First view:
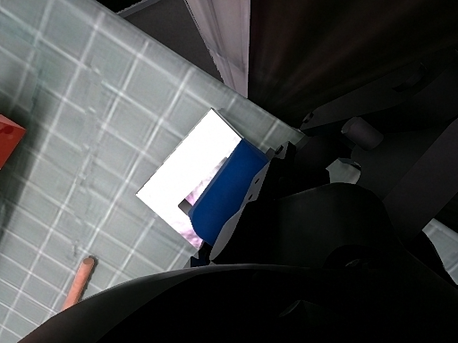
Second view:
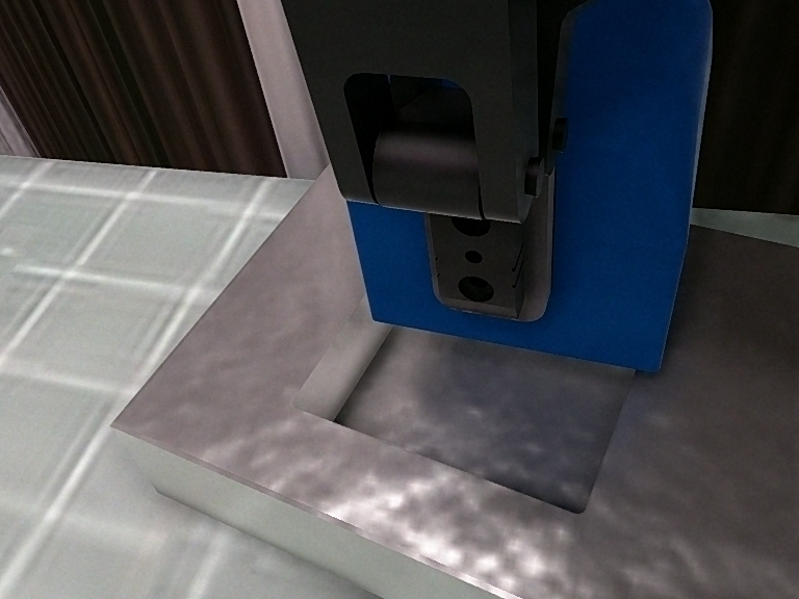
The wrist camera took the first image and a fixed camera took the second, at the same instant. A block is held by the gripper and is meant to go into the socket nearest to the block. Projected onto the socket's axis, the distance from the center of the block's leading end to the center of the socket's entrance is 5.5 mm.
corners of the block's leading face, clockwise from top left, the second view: (448, 152), (687, 179), (659, 373), (369, 320)
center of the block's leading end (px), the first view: (250, 190)
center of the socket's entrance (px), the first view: (226, 207)
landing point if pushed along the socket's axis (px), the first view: (250, 188)
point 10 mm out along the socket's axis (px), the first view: (225, 211)

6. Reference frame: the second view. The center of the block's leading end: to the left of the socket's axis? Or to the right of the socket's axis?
right

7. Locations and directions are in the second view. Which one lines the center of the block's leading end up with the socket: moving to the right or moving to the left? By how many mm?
left, 12.2 mm
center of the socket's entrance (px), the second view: (486, 339)
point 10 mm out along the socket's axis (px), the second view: (484, 310)

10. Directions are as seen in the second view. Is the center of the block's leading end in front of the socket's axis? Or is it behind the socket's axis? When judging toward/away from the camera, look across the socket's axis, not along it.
behind

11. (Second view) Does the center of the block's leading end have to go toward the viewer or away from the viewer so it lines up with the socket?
toward
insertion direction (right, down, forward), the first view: [0.09, -0.21, 0.97]

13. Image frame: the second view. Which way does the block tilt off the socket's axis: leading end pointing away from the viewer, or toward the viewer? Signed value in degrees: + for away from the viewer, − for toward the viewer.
0

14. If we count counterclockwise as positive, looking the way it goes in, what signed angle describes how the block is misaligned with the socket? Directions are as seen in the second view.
8°

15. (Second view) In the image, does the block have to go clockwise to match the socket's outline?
Yes.
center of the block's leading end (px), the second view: (537, 245)
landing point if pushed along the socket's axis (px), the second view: (536, 262)

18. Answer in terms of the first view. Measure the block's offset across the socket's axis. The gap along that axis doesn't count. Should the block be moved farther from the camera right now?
Yes

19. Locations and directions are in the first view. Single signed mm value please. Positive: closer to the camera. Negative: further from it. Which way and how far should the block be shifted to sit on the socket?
-20.0
